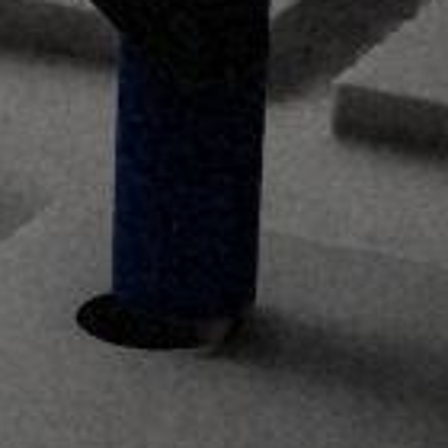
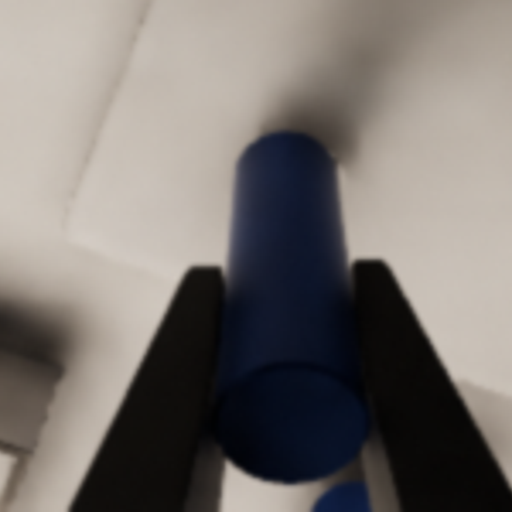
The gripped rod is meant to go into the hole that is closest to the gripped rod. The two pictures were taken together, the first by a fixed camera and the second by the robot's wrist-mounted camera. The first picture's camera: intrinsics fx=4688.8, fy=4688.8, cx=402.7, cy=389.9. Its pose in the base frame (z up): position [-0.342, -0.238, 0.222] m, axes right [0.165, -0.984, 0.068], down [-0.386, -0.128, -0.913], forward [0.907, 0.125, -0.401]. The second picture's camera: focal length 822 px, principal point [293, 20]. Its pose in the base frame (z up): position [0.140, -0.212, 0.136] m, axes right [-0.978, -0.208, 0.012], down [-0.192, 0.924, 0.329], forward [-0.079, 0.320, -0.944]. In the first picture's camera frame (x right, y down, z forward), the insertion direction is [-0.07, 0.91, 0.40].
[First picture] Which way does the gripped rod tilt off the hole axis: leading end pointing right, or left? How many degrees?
right, 0.6 degrees

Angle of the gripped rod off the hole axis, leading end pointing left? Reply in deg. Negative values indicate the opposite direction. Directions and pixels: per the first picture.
-0.6

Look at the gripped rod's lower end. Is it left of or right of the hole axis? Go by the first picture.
right

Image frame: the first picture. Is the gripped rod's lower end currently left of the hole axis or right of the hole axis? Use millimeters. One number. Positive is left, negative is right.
-3.1

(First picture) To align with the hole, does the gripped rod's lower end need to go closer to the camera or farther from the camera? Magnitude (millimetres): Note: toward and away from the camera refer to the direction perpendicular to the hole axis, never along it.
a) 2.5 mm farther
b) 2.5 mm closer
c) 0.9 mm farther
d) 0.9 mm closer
d
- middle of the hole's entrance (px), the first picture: [153, 318]
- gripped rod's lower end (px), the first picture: [183, 294]
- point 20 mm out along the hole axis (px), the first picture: [162, 149]
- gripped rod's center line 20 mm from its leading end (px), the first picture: [190, 124]
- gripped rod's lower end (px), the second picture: [285, 175]
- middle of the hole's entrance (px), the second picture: [290, 184]
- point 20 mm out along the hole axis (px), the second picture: [291, 259]
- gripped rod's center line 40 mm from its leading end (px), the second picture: [290, 362]
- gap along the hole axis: 2.7 mm
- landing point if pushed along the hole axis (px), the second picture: [285, 166]
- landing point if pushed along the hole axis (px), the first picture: [182, 317]
